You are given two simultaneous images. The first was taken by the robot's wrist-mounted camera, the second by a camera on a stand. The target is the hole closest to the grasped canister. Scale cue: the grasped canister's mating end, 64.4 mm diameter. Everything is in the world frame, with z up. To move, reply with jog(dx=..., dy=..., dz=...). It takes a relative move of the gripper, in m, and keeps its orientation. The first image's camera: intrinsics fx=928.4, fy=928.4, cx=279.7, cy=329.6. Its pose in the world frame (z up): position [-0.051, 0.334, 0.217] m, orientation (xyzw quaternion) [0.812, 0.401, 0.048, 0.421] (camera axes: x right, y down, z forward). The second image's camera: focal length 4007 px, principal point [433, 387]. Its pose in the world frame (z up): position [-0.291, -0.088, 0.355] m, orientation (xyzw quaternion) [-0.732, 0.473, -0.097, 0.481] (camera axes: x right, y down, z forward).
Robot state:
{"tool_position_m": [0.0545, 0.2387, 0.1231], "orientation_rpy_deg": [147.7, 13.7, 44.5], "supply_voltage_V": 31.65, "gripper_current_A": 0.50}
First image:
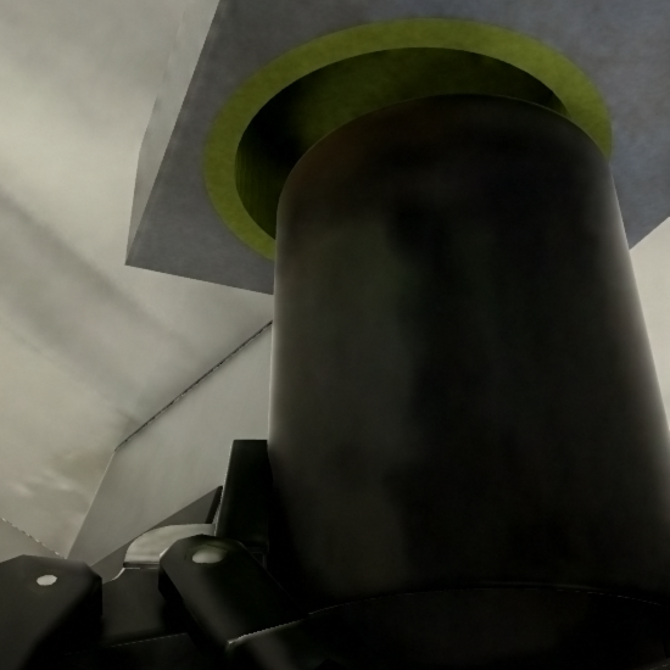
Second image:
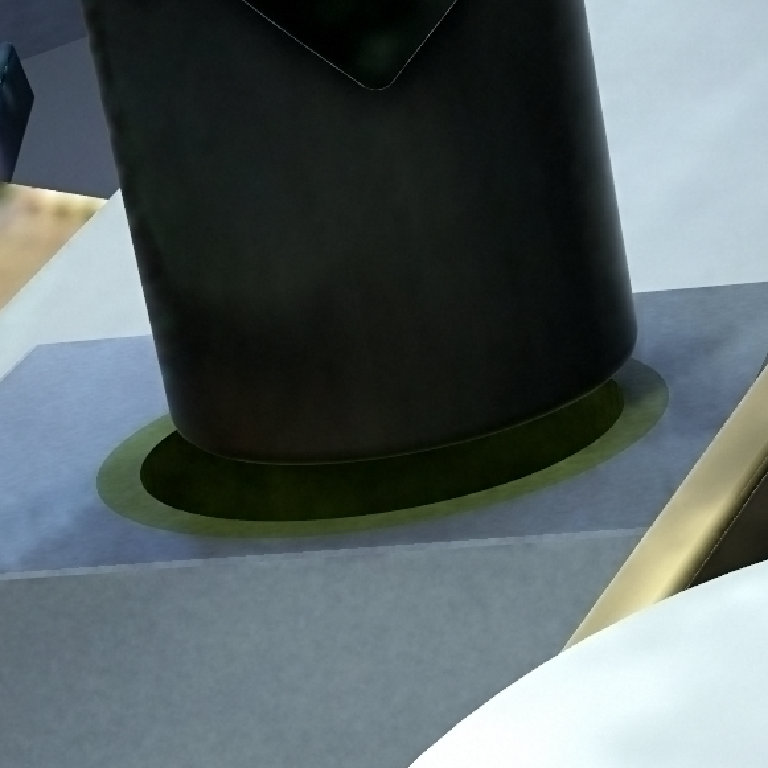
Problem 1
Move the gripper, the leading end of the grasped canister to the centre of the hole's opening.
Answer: jog(dx=-0.0095, dy=-0.0020, dz=-0.0005)
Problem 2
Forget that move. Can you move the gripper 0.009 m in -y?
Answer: jog(dx=0.0000, dy=-0.0090, dz=0.0000)
